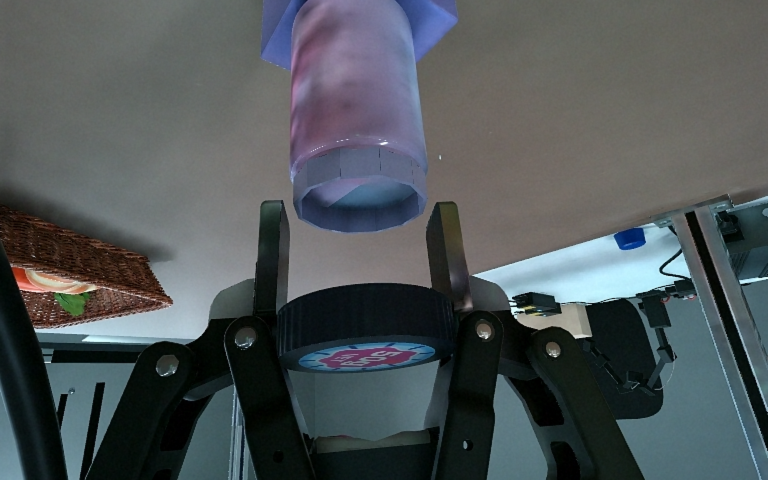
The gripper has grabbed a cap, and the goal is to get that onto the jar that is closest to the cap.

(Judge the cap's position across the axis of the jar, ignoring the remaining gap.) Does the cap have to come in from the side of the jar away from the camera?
No
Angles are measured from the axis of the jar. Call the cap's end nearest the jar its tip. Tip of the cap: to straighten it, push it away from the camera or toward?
Toward
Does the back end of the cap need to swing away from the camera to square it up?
Yes
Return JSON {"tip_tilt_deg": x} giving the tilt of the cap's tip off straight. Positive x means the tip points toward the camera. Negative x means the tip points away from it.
{"tip_tilt_deg": -5}
